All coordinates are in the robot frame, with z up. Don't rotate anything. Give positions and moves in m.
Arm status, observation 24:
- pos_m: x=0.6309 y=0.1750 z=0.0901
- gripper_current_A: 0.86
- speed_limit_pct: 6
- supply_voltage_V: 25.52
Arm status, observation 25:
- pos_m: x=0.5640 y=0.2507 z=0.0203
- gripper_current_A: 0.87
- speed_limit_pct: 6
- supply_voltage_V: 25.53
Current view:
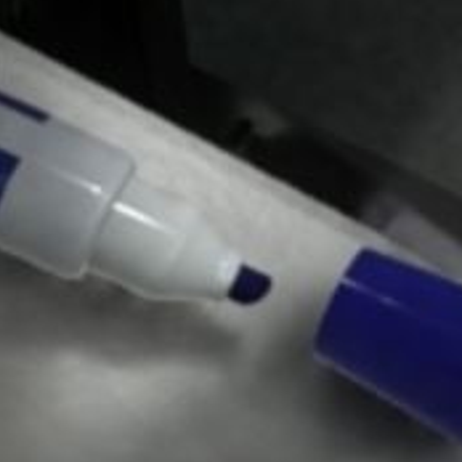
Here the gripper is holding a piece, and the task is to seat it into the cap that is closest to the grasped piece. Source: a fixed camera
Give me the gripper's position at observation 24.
x=0.6309 y=0.1750 z=0.0901
